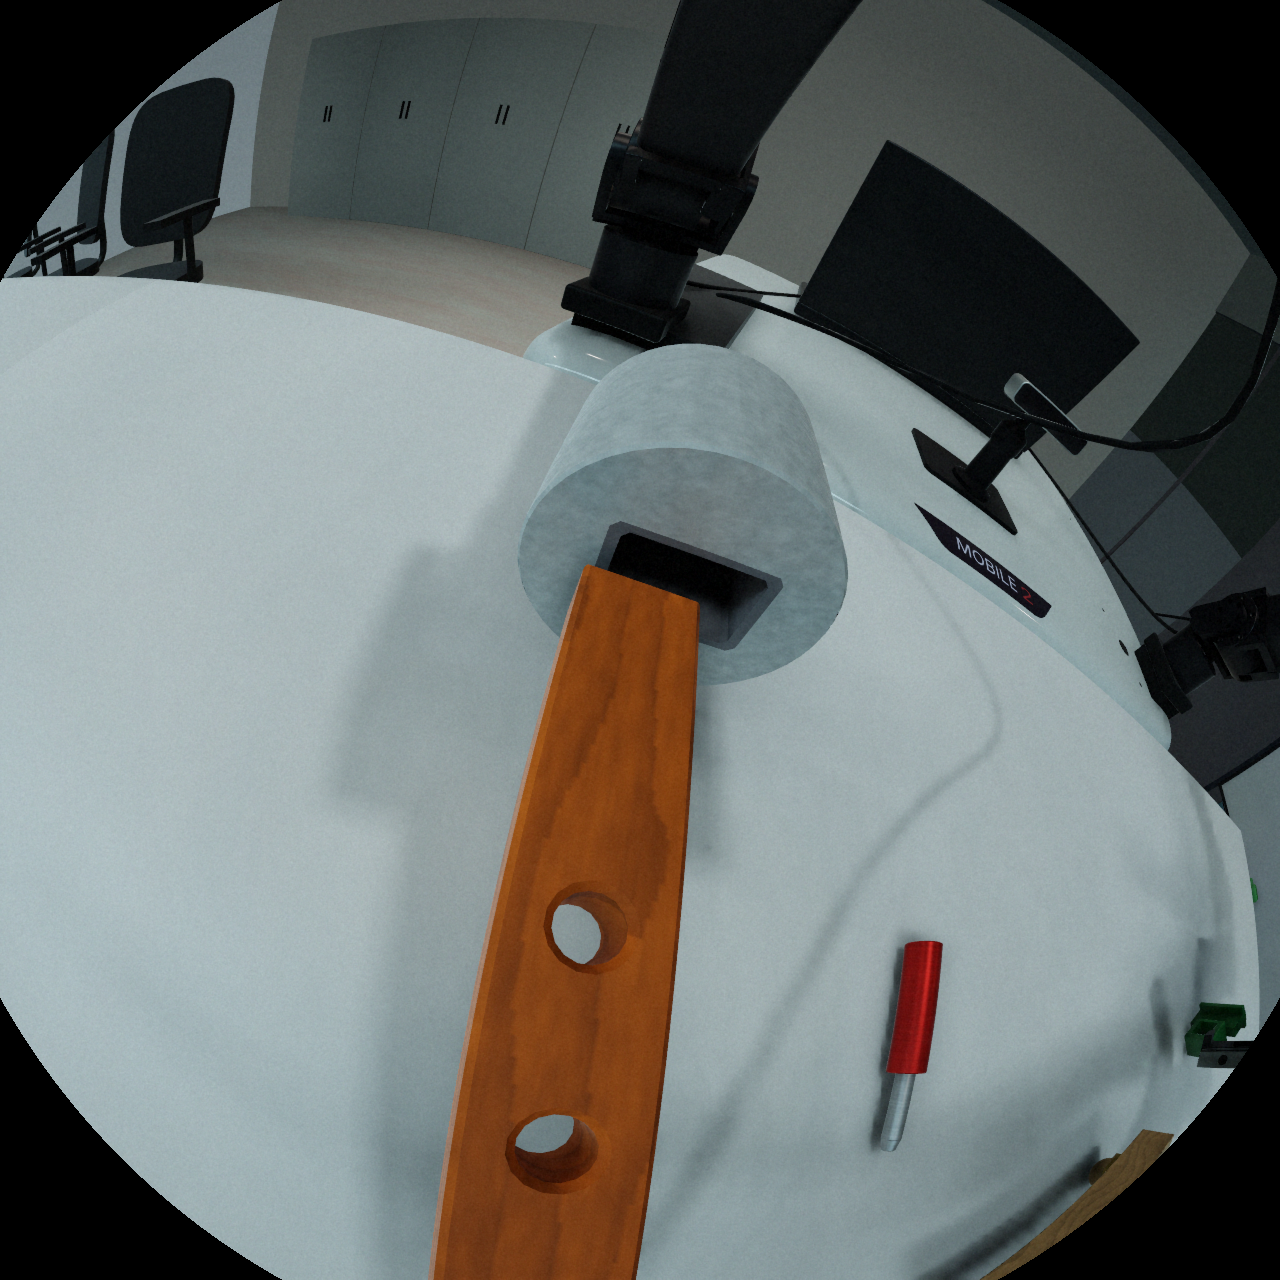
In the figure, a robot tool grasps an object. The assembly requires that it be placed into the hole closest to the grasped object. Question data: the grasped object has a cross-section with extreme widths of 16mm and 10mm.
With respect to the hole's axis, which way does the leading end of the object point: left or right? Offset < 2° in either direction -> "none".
none
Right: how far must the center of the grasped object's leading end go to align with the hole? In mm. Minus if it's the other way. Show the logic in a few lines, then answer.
Leading end at (632, 605), hole at (679, 593)
Gap along the axis ≈ 3.6 mm
Pushed straight in, it lands at (636, 586)
Its miss has a component of 43.3 px left
Scale that way ≈ 7.16 px/mm
Offset = 43.3 / 7.16 = 6.0 mm
So: 6.0
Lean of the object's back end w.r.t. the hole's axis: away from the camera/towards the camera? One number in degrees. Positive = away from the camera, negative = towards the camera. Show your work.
If it were straight, the object would be seen about 48° from end-on
It's seen about 45° from end-on
Its back end leans 48 - 45 = 3° towards the camera, so its leading end points away from the camera
So: -3
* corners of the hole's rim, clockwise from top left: (623, 530), (771, 583), (724, 644), (594, 603)
